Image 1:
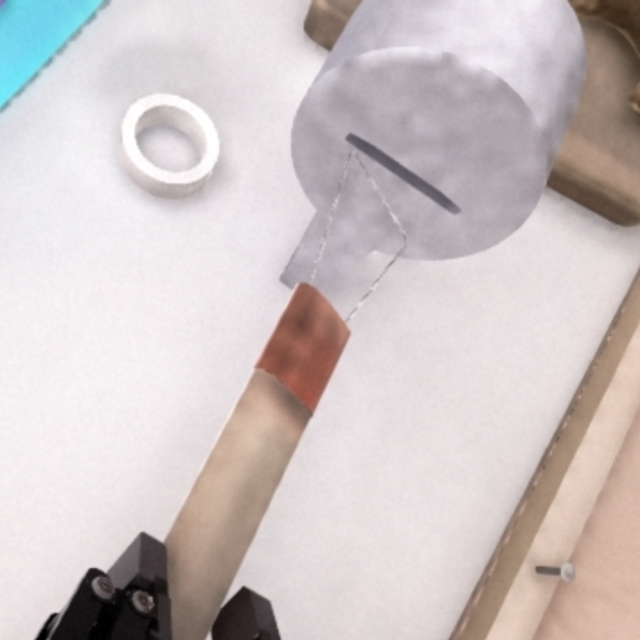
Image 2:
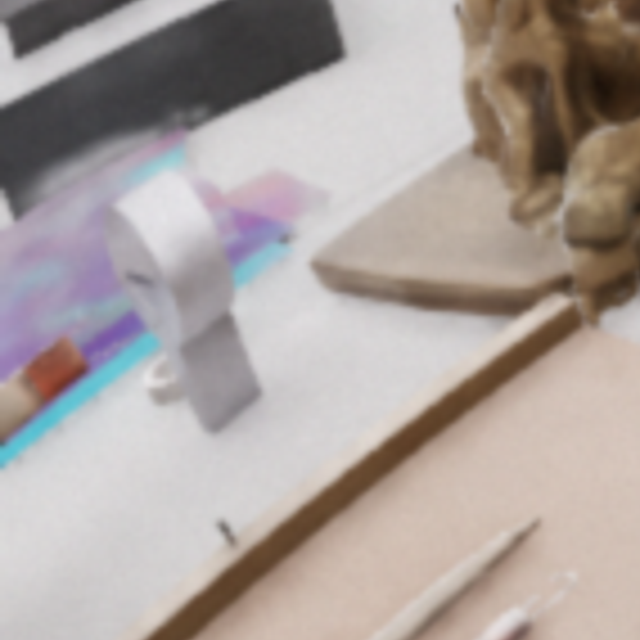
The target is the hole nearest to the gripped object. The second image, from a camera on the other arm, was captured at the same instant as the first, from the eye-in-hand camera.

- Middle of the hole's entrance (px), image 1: [404, 174]
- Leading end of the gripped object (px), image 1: [382, 196]
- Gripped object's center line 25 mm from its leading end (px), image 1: [354, 252]
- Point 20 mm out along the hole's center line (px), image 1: [381, 220]
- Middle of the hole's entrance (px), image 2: [140, 279]
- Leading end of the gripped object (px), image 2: [143, 299]
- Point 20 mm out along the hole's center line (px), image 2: [113, 300]
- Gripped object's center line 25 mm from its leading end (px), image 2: [110, 325]
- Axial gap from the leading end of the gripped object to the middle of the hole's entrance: 2.7 mm
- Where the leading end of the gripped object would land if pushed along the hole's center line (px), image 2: [147, 296]
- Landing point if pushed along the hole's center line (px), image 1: [385, 190]

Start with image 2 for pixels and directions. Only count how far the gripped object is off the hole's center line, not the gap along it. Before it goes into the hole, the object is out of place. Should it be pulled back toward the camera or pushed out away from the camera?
Pulled back

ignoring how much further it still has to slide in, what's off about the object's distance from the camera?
it's too far

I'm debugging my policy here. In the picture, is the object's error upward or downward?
Downward

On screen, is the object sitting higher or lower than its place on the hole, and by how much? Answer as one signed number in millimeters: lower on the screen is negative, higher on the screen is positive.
-9.2 mm

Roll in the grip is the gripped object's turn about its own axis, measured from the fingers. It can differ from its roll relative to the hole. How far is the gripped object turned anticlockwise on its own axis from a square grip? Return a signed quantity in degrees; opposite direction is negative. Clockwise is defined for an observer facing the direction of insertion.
-18

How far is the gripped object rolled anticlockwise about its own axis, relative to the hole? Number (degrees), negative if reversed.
-29

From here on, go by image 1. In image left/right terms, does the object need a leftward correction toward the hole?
No
